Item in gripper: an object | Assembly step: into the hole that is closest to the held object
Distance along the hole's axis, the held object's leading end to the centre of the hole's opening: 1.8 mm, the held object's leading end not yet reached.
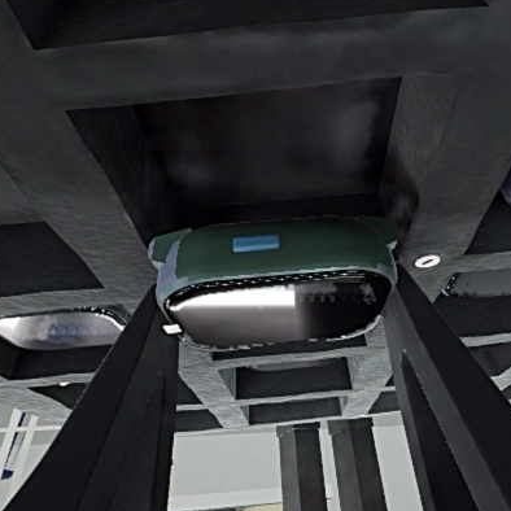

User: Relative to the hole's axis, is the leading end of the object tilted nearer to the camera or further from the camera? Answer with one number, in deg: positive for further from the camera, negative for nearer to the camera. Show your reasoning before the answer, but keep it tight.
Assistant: Leading end at (275, 251)
10 mm back along its center line: (278, 297)
If it were straight, that would be at (278, 296)
The difference has a component of 0.2 px further from the camera
At about 1.98 px/mm, that's 0.2 / 1.98 = 0.1 mm
Its back end leans asin(0.1 / 10) = 1° that way, so its leading end points nearer to the camera
Answer: -1
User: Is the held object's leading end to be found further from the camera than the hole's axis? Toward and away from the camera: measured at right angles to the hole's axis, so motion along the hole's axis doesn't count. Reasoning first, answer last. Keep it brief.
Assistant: Leading end at (275, 251), hole at (276, 203)
Gap along the axis ≈ 1.8 mm
Pushed straight in, it lands at (274, 244)
Its miss has a component of 40.4 px further from the camera
Scale that way ≈ 2.52 px/mm
Offset = 40.4 / 2.52 = 16.0 mm
Answer: yes
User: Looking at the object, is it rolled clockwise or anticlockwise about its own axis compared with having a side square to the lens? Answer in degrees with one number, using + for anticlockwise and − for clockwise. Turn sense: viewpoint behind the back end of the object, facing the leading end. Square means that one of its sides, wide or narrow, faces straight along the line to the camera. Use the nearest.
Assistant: -1
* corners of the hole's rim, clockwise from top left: (59, 105), (464, 68), (399, 259), (166, 282)
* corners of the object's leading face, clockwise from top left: (172, 220), (371, 205), (352, 275), (198, 288)
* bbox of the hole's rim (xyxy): [59, 68, 464, 282]
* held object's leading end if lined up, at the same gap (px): (277, 211)
